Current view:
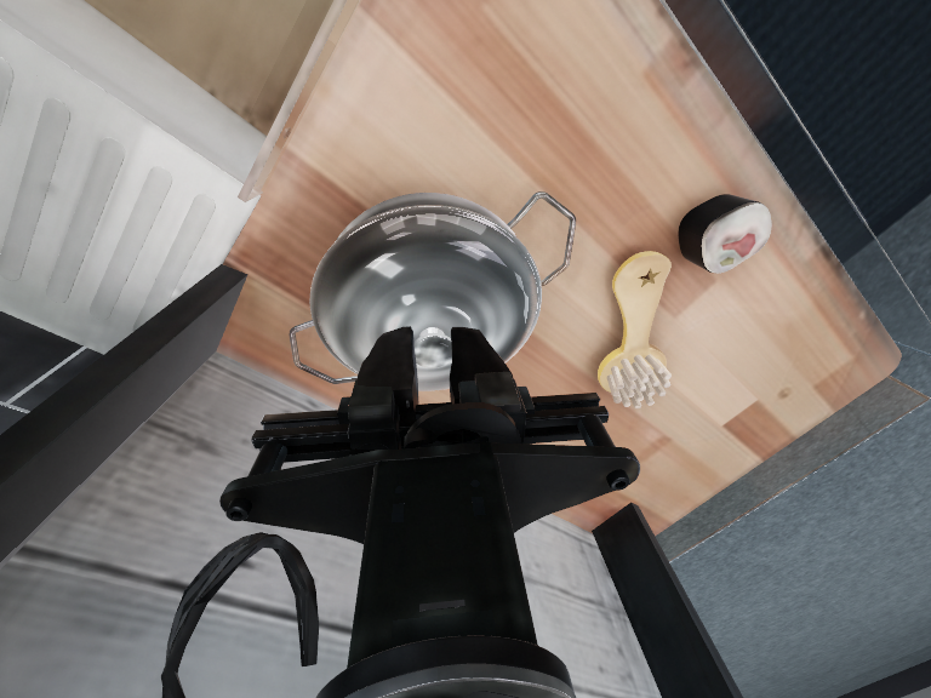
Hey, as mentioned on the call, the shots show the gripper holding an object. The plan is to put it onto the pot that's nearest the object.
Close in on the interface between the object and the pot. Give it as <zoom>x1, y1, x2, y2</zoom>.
<zoom>130, 20, 600, 490</zoom>
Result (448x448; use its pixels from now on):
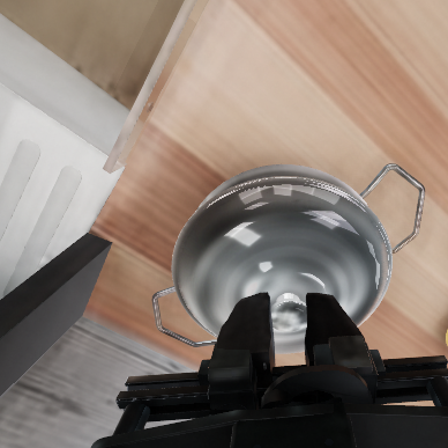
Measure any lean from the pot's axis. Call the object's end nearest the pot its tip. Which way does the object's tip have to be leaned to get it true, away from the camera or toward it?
Away
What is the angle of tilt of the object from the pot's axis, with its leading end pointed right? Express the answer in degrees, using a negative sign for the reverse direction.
-1
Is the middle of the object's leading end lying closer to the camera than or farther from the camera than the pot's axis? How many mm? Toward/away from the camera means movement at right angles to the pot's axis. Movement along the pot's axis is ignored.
closer, 4 mm
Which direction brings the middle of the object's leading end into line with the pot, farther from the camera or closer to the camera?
farther
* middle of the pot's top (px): [287, 272]
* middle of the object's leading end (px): [286, 281]
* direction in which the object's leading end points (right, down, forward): [-0.13, -0.69, 0.71]
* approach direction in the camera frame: [-0.11, -0.52, 0.85]
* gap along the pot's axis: 17 mm
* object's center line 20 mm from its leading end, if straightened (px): [288, 304]
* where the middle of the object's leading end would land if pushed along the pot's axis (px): [285, 265]
